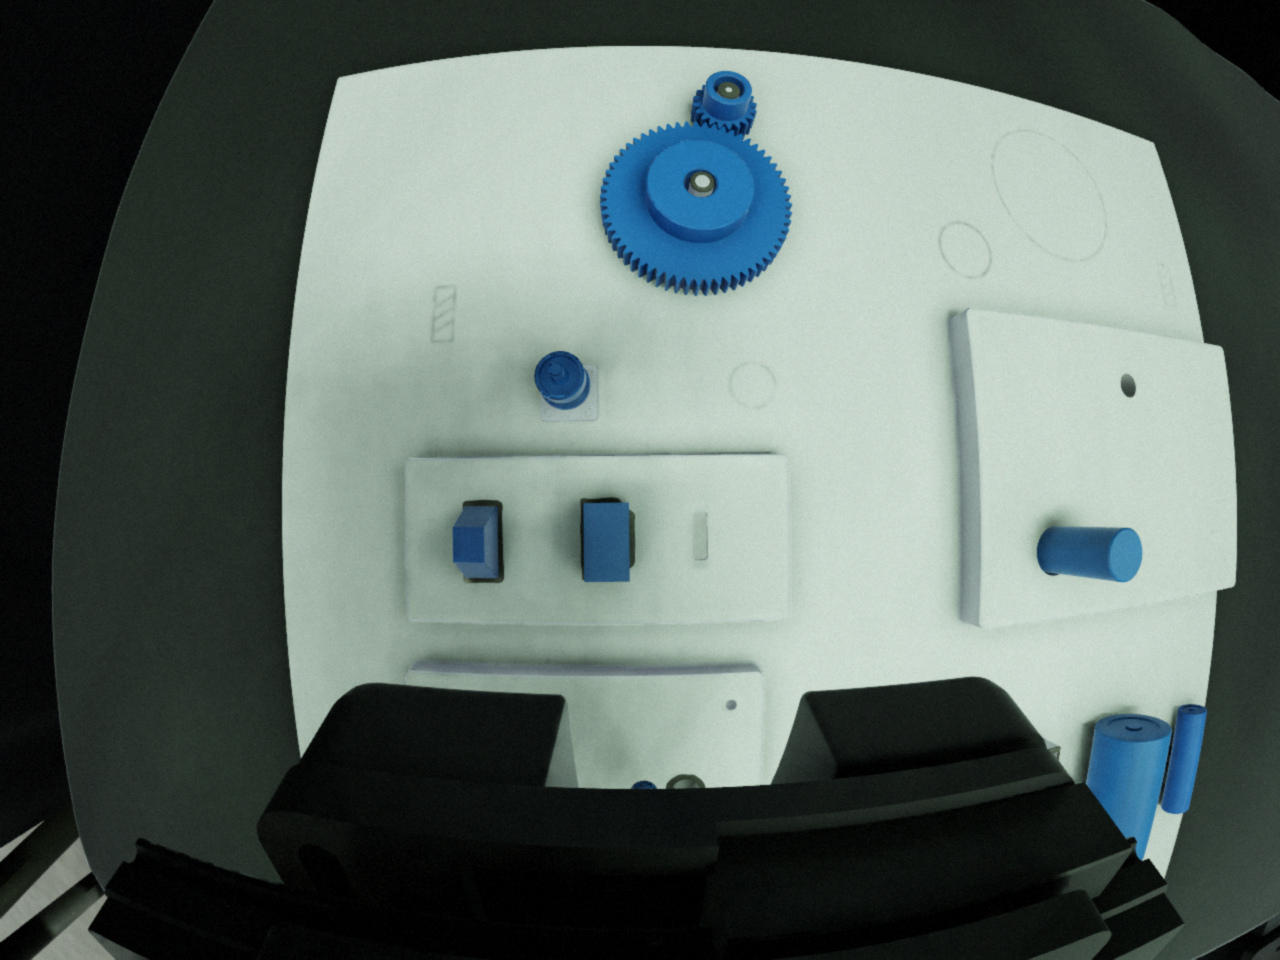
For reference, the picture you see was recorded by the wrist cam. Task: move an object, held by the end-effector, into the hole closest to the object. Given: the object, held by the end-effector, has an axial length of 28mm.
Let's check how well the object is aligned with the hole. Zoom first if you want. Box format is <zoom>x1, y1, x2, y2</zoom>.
<zoom>540, 670, 740, 870</zoom>
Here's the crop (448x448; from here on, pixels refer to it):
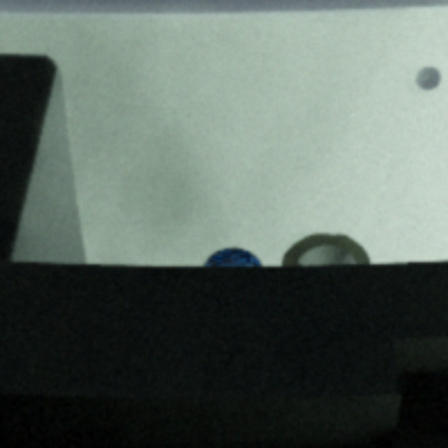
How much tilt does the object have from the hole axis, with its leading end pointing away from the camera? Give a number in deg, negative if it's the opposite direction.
12
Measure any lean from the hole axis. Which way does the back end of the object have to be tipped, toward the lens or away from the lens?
Away from the lens
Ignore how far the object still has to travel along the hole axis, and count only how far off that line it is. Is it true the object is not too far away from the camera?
Yes
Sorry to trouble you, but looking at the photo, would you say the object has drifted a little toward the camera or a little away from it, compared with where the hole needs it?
toward
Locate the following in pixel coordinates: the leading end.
(232, 276)
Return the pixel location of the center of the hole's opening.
(326, 272)
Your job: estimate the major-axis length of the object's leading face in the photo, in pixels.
65
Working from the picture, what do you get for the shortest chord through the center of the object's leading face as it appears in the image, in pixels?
60
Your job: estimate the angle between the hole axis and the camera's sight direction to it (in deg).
27
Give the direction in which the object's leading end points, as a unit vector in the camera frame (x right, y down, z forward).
[-0.01, 0.26, 0.97]
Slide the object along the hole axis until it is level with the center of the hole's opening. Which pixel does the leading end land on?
(230, 234)
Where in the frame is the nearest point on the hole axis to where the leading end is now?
(334, 316)
